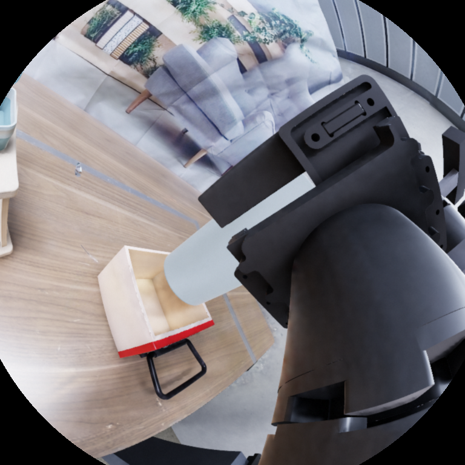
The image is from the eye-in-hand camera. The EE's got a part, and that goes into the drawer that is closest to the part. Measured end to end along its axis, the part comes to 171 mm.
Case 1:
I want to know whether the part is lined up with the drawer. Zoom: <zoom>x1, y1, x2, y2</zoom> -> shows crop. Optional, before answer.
<zoom>70, 190, 250, 370</zoom>
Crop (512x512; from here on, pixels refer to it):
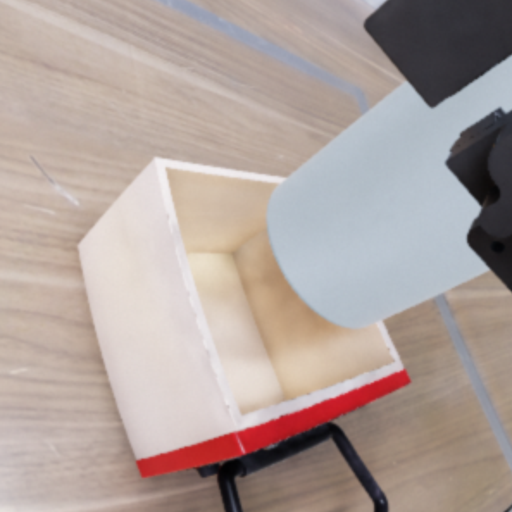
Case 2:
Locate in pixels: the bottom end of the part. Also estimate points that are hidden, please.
[326, 253]
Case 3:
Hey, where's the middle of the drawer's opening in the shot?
[286, 278]
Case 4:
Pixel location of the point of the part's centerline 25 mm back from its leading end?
[369, 226]
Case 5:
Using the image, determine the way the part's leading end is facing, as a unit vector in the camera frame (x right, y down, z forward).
[-0.81, 0.54, 0.21]
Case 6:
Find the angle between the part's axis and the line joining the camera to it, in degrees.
58
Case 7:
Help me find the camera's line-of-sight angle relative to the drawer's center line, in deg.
49
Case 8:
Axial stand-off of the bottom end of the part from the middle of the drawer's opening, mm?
23.1 mm
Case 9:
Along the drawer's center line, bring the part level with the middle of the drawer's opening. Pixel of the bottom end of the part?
[292, 274]
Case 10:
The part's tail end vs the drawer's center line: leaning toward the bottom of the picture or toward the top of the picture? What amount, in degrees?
0 degrees
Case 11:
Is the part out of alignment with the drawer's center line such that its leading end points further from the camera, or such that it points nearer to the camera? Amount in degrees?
3 degrees nearer
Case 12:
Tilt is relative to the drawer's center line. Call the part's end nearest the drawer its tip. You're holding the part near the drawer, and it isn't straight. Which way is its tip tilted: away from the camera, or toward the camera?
toward
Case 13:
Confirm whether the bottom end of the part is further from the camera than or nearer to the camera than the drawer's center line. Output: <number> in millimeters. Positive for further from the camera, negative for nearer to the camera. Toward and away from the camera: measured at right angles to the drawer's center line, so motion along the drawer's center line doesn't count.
5.3
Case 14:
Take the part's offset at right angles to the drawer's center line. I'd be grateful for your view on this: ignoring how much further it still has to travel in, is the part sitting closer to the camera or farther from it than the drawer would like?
farther
